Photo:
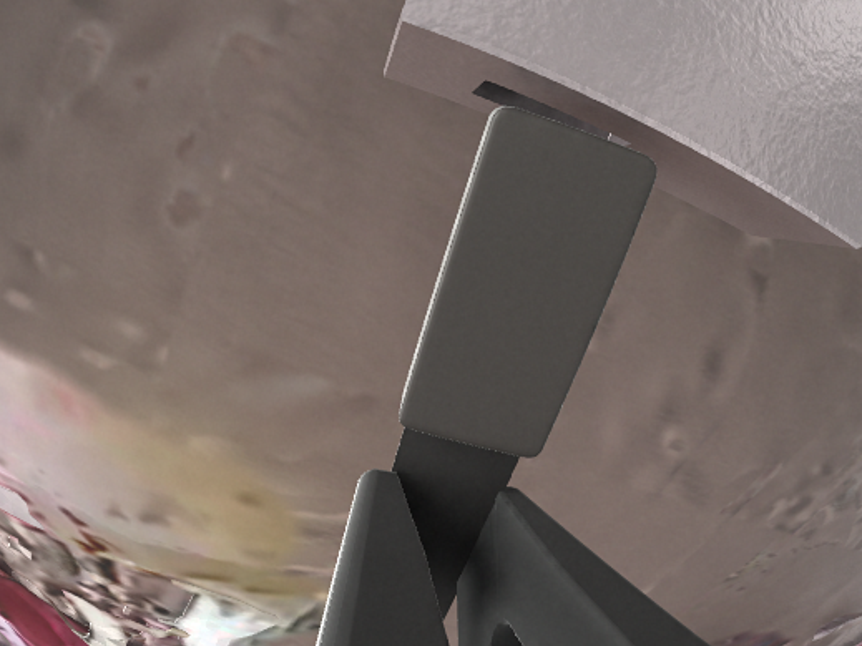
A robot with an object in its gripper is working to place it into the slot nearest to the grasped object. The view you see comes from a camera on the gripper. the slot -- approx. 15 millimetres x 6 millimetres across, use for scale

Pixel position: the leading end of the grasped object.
(577, 128)

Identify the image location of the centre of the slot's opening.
(551, 116)

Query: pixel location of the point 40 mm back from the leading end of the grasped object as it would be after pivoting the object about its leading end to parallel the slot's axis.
(425, 562)

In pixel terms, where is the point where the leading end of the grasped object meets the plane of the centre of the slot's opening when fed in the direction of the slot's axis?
(585, 104)

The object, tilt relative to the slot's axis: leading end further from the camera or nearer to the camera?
nearer

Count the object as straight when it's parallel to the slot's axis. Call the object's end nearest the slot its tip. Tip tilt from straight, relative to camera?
15° toward the camera.

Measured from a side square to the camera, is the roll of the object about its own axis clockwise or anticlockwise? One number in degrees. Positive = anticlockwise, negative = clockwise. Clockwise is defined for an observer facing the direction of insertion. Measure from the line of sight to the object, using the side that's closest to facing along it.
-12

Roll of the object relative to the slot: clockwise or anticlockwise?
anticlockwise

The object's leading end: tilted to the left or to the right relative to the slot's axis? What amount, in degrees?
right, 1 degree

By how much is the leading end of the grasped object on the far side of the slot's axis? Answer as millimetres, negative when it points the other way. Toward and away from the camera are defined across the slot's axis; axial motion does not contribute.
-7.0

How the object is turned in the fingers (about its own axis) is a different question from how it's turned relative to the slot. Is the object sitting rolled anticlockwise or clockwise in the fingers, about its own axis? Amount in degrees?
anticlockwise, 9 degrees
